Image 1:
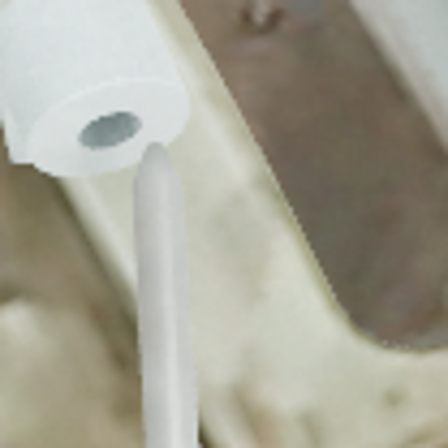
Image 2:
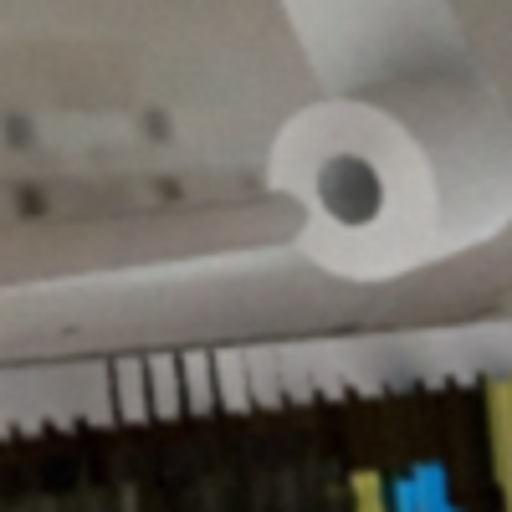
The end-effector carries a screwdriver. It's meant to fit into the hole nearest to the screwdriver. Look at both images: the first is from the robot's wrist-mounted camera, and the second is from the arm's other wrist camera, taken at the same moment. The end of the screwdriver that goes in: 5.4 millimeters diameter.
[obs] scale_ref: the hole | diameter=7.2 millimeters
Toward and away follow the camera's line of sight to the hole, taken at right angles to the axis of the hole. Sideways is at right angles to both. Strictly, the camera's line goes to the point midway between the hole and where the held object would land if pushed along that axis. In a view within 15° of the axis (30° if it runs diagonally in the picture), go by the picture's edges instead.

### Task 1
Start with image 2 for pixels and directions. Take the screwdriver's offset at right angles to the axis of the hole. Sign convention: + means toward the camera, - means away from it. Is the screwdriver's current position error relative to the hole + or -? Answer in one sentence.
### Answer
The error is -.
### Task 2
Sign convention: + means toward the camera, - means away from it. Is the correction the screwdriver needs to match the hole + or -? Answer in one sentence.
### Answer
The correction is +.
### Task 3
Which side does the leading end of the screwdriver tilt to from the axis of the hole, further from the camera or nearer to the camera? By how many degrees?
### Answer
15 deg further
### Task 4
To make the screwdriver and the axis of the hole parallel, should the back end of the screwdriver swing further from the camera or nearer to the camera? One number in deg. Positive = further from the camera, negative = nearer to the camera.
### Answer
+15
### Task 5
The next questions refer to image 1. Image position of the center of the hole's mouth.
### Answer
[109, 131]
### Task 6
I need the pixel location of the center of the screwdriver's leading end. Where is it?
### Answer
[154, 142]
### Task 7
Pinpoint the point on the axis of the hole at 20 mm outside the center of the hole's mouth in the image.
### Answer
[167, 272]
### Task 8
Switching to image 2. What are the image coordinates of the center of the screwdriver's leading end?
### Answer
[302, 214]
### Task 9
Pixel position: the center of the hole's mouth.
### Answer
[349, 189]
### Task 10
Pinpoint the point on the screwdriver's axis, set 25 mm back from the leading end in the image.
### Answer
[199, 227]
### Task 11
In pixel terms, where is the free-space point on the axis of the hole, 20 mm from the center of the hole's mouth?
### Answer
[231, 231]
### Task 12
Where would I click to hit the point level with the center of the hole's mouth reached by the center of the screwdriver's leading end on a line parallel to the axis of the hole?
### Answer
[320, 207]
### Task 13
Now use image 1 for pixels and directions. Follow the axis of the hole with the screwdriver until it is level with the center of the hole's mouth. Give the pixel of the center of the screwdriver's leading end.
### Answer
[145, 121]
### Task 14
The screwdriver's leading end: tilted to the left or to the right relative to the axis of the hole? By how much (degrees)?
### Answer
16 deg right
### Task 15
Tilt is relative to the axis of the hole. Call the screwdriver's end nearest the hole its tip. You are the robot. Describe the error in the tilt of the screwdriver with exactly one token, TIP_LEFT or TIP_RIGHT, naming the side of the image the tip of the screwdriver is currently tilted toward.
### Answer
TIP_RIGHT
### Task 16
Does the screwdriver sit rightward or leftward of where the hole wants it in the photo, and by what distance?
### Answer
Rightward, 4.0 mm
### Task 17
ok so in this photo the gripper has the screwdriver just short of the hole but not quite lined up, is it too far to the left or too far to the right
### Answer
too far to the right
